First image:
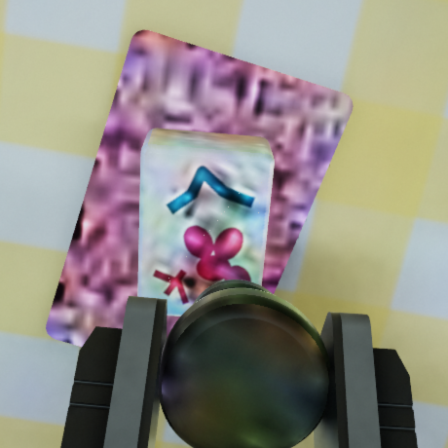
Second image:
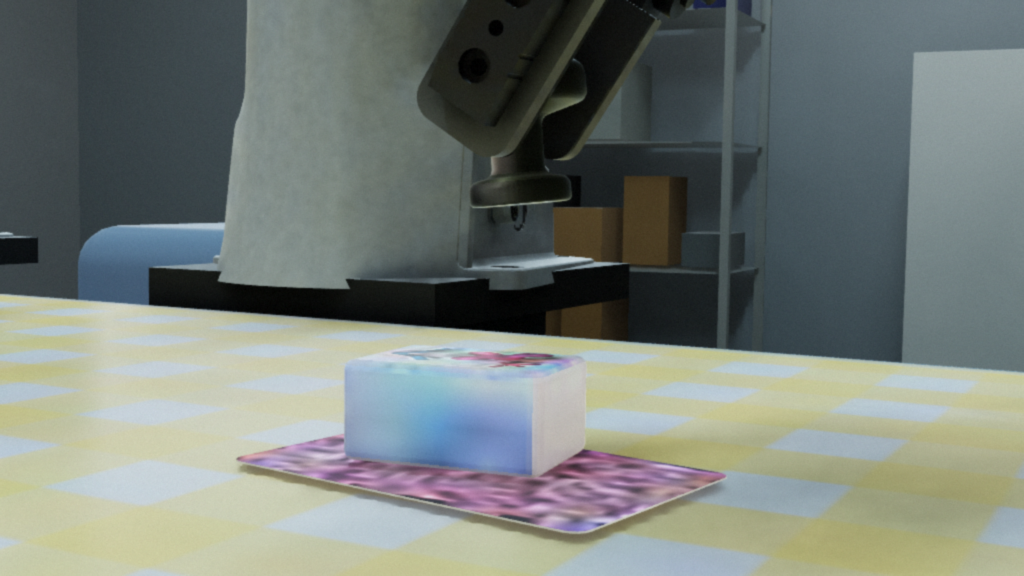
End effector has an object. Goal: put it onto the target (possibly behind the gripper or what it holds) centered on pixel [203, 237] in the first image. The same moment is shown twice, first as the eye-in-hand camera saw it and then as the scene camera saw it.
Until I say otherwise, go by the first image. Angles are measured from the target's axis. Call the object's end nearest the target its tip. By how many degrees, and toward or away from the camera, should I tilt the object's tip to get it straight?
6 degrees, toward the camera.

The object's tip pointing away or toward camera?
away

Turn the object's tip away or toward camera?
toward

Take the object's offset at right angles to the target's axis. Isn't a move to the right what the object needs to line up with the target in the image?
No

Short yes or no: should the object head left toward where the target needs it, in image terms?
Yes

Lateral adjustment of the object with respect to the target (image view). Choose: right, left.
Left

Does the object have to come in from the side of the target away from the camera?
Yes

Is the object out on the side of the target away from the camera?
Yes

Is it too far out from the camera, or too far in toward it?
Too far out from the camera, 9 mm.
